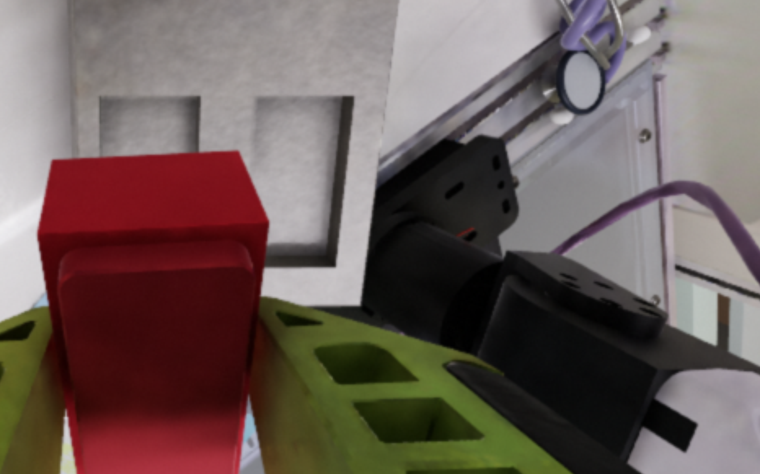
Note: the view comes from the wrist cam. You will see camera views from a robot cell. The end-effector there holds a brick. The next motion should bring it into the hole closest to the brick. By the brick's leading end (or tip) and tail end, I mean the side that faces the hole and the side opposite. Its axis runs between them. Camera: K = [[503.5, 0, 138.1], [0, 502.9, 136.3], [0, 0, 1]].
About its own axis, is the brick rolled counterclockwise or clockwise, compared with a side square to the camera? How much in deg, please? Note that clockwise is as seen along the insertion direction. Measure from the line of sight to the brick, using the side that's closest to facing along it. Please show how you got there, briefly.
Across its leading end, its midline runs from [69, 295] to [228, 286]
Square to the camera, that would run from [69, 298] to [228, 284]
So it's rolled about 2° clockwise
Answer: Clockwise, 2 degrees
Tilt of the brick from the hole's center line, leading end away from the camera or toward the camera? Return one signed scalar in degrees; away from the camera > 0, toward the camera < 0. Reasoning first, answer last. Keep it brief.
Leading end at [149, 291]
20 mm back along its center line: [157, 382]
If it were straight, that would be at [154, 358]
The difference has a component of 27.0 px away from the camera
At about 5.23 px/mm, that's 27.0 / 5.23 = 5.2 mm
Its tail end leans asin(5.2 / 20) = 15° that way, so its leading end points toward the camera
Answer: -15
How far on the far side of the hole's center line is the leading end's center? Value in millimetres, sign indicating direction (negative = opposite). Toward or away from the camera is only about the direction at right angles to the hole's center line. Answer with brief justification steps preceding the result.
Leading end at [149, 291], hole at [149, 186]
Gap along the axis ≈ 88.0 mm
Pushed straight in, it lands at [140, 161]
Its miss has a component of 25.0 px toward the camera
Scale that way ≈ 2.56 px/mm
Offset = 25.0 / 2.56 = 9.8 mm
Answer: -9.8
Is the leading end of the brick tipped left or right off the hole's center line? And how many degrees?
0 degrees
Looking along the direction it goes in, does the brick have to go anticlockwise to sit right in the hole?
No
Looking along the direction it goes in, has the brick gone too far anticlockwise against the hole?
Yes
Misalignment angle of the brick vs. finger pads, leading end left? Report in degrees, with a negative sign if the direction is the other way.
1
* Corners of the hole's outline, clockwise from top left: [99, 95], [200, 95], [194, 268], [102, 269]
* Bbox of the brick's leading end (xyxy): [50, 149, 239, 395]
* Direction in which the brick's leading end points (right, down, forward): [-0.05, -0.49, 0.87]
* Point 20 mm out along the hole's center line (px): [151, 206]
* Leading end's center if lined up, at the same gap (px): [165, 332]
